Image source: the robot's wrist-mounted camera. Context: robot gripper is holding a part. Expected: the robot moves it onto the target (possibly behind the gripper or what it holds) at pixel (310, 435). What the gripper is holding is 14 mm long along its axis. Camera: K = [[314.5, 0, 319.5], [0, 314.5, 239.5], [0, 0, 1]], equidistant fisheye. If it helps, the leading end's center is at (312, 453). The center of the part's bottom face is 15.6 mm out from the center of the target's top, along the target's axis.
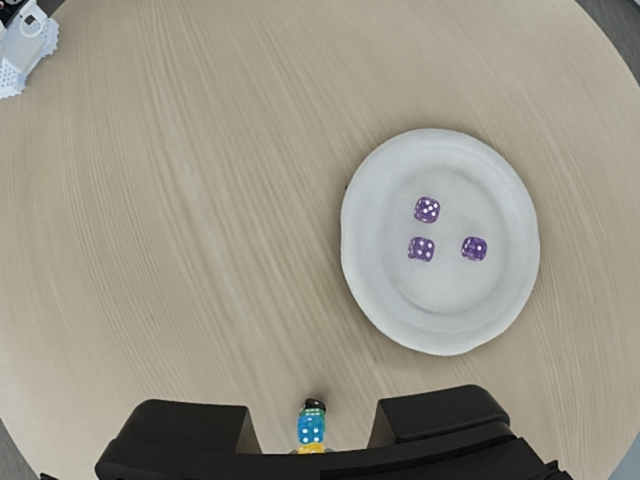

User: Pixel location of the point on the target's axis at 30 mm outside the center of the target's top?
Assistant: (312, 464)
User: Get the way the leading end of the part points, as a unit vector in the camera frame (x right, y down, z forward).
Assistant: [-0.06, 0.11, 0.99]
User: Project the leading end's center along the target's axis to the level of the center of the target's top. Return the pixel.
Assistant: (311, 439)
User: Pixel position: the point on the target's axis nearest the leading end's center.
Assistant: (311, 449)
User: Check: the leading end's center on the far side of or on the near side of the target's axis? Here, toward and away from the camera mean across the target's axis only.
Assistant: far side
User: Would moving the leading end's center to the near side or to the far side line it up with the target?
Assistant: near side
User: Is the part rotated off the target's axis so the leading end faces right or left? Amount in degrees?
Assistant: 0°
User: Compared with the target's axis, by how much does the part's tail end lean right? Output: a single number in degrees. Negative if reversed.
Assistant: 0
